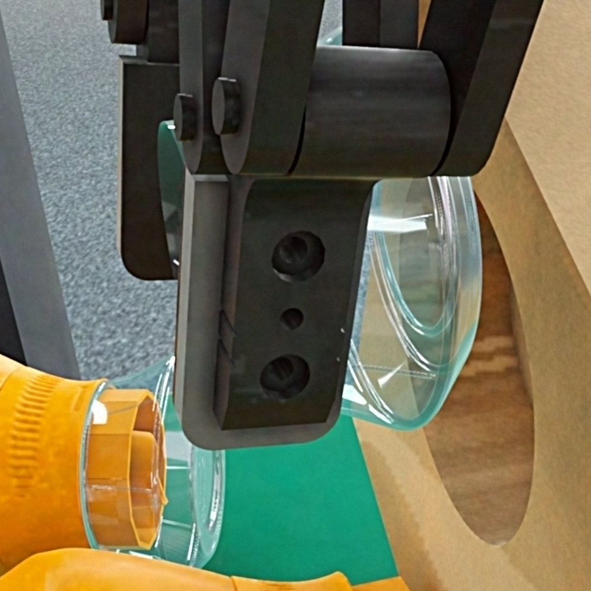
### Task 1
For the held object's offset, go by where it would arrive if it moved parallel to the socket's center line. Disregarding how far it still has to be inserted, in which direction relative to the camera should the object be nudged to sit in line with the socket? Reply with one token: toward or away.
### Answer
away

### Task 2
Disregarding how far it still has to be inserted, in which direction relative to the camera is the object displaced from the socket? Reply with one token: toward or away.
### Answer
toward

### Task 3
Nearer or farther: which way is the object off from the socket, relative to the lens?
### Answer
Nearer

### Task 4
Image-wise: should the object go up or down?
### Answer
Down

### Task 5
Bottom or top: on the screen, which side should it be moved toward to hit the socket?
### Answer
bottom

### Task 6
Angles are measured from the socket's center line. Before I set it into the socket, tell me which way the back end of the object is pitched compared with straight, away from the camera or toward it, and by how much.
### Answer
Toward the camera by 4°
